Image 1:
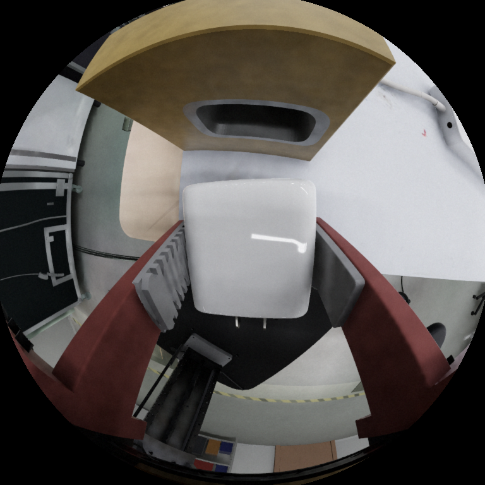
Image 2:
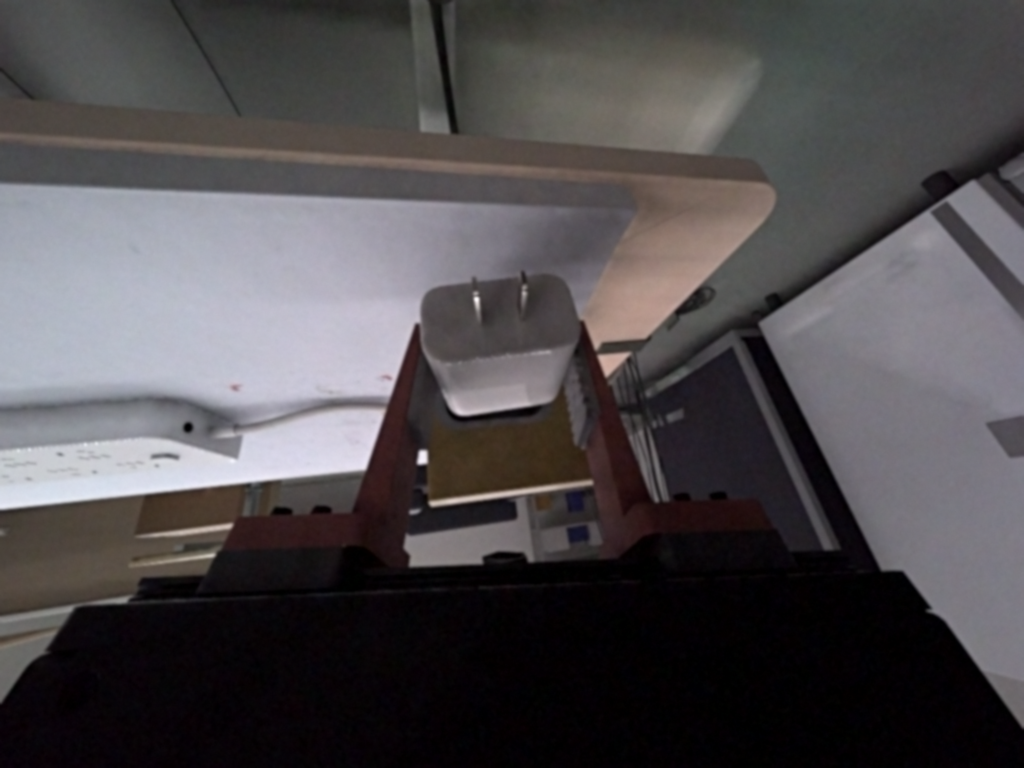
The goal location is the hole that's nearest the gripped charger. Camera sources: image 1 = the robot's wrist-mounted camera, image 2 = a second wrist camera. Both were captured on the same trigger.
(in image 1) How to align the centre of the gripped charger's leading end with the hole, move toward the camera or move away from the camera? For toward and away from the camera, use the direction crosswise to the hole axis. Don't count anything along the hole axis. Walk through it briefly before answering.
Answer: Image 1: leading end at (249, 183), hole at (255, 123)
Image 2: leading end at (501, 381), hole at (493, 390)
Let g be the gap along the axis, d the offset away from image 1's camera, and s the offset to the right in image 1
s ≈ 0.8 mm
In image 1 it looks 23.0 mm out along the axis: 0.88 g + 0.48 d = 23.0
In image 2 it looks 4.8 mm out along the axis: 0.4 g + 0.87 d - 0.27 s = 4.8
Solving: g = 30.7 mm, d = -8.3 mm
Answer: away

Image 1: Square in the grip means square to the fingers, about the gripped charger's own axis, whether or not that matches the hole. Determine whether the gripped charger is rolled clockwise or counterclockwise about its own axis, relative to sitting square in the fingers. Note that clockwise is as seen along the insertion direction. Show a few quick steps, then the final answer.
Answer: Across its leading end, its midline runs from (192, 188) to (310, 183)
Square in the fingers, that would run from (190, 187) to (307, 184)
So it's rolled about 8° counterclockwise
Answer: counterclockwise

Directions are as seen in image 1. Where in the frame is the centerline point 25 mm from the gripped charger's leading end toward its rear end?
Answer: (250, 247)

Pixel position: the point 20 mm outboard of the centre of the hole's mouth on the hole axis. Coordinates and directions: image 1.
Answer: (250, 162)

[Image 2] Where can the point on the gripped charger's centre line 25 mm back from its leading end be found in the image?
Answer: (500, 352)

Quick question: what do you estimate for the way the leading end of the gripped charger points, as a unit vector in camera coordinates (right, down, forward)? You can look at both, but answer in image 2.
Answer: [-0.02, 0.41, 0.91]

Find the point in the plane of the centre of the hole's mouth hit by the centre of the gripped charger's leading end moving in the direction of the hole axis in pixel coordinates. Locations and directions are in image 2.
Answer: (492, 405)

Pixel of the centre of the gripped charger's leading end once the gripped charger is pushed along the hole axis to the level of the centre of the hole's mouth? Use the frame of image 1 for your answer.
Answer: (258, 115)
